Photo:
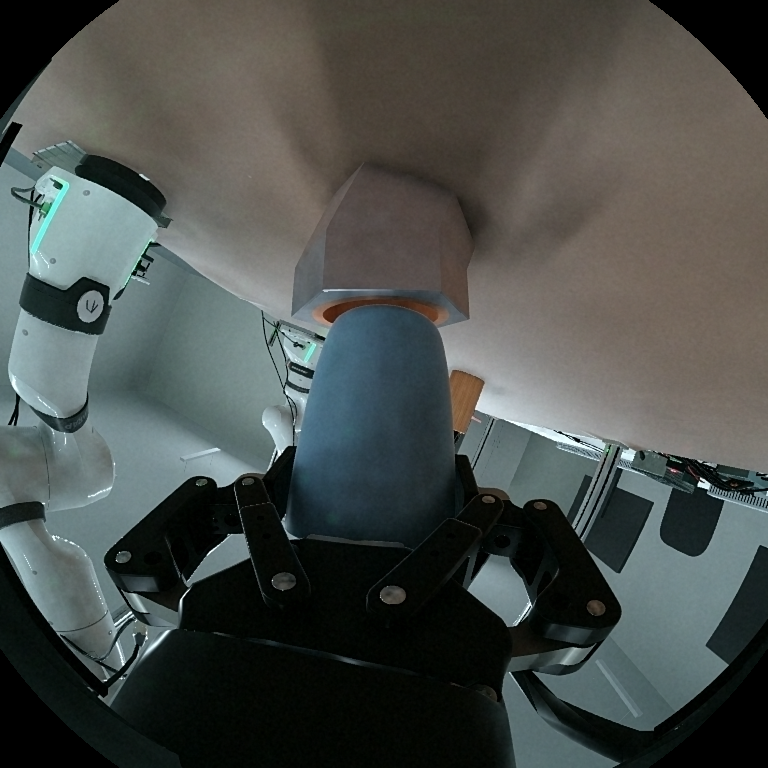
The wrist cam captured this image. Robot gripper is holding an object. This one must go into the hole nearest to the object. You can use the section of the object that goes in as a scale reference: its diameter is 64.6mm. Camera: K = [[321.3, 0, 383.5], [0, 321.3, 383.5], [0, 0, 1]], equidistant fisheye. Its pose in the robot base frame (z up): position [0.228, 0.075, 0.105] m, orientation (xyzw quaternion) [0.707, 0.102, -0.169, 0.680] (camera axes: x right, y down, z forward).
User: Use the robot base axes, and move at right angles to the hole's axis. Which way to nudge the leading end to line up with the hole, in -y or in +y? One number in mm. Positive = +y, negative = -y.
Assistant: -11.8
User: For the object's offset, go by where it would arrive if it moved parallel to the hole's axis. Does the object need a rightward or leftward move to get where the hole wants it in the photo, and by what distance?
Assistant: Leftward, 3.2 mm
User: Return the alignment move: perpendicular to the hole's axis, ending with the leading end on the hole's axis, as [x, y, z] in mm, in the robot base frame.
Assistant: [-4.0, -11.8, 1.6]
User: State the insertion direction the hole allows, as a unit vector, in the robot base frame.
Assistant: [-0.37, 0.00, -0.93]
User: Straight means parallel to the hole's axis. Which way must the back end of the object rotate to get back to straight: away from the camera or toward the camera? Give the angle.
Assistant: Away from the camera, 13°
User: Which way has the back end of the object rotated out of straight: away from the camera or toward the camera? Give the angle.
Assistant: Toward the camera, 13°
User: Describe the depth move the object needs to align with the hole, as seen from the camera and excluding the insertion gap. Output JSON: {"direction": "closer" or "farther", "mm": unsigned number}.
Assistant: {"direction": "farther", "mm": 12.2}
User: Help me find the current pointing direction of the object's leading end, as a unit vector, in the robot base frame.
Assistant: [-0.31, -0.22, -0.92]
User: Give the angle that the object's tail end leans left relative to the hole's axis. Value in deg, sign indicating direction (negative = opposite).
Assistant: 4
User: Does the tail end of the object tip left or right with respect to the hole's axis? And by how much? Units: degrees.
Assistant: Left, 4 deg
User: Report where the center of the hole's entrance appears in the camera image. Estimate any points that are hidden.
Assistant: (380, 317)
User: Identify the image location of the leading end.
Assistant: (386, 324)
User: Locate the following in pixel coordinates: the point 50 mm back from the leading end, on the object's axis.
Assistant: (378, 418)
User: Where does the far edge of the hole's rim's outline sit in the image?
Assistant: (380, 330)
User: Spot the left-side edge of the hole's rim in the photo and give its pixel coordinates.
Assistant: (323, 317)
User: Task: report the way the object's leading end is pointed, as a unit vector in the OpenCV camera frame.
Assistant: [0.08, -0.96, 0.27]
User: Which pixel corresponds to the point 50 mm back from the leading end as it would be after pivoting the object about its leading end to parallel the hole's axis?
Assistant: (385, 420)
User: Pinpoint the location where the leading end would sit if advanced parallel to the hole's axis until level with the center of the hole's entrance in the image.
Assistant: (386, 311)
